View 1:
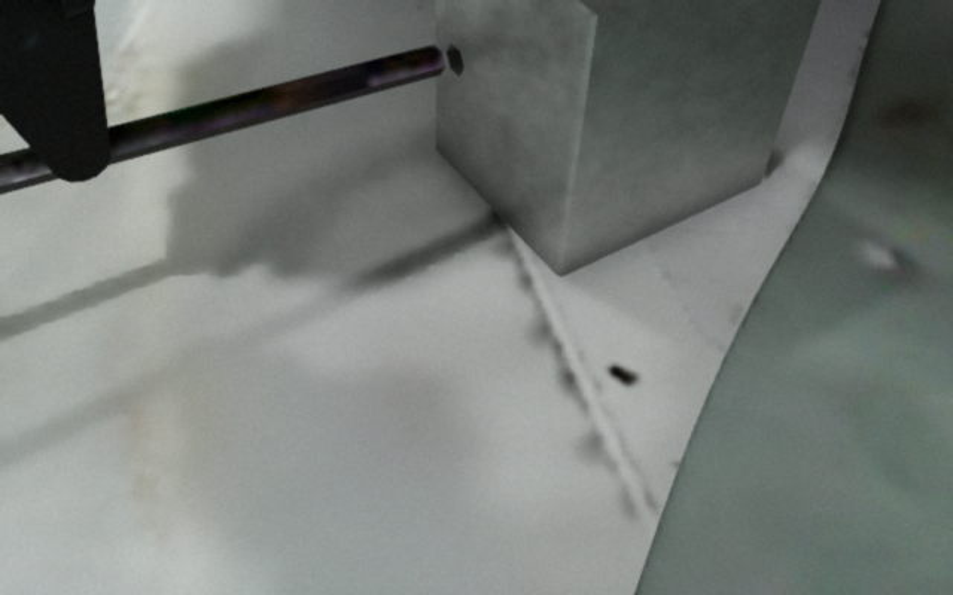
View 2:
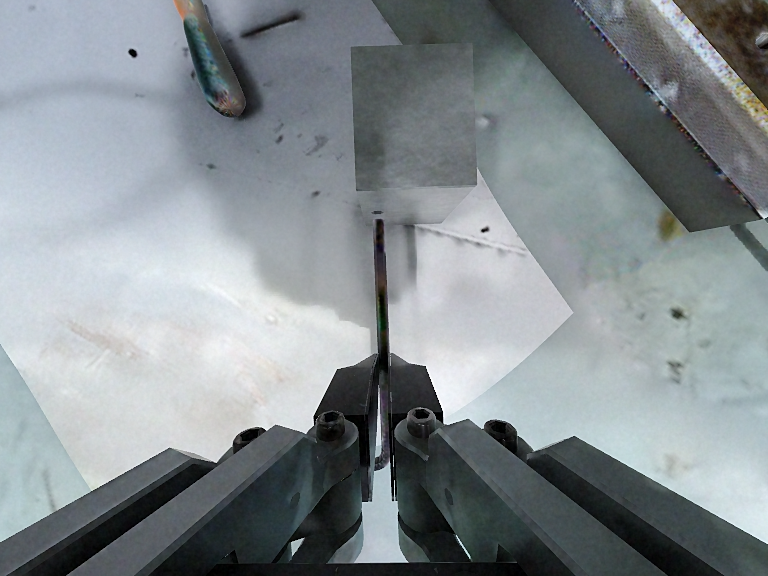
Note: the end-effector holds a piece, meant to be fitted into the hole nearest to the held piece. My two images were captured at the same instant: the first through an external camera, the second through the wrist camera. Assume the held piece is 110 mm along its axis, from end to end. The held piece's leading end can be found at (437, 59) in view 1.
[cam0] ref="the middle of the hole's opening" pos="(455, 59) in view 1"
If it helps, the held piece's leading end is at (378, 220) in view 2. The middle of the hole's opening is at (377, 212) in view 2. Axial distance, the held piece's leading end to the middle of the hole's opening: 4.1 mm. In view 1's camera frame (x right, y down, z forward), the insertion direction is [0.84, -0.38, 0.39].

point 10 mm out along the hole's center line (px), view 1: (408, 75)
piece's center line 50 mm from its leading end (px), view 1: (168, 130)
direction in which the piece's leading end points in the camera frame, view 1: [0.83, -0.34, 0.44]
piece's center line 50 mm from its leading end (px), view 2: (382, 329)
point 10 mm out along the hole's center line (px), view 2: (378, 234)
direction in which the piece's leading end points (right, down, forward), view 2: [-0.04, -1.00, 0.07]
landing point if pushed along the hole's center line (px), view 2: (378, 211)
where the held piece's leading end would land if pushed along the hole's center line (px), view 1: (456, 53)

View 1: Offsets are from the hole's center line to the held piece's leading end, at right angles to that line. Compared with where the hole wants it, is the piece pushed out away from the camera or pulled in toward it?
Pulled in

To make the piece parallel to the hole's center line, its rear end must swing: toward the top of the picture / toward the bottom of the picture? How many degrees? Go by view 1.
down, 3 deg

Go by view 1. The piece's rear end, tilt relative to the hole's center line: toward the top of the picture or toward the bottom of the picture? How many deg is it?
up, 3 deg

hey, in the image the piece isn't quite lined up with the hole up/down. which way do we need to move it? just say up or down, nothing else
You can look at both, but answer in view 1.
down

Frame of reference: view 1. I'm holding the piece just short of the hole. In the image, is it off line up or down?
up

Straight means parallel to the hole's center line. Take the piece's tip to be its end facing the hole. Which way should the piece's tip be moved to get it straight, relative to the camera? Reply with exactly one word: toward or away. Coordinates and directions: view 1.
toward

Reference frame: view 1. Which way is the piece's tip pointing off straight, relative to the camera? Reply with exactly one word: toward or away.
away

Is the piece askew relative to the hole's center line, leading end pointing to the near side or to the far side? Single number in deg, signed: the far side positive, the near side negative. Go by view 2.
+4

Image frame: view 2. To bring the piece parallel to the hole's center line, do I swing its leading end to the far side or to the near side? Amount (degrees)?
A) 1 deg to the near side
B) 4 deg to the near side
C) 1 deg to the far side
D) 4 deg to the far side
B
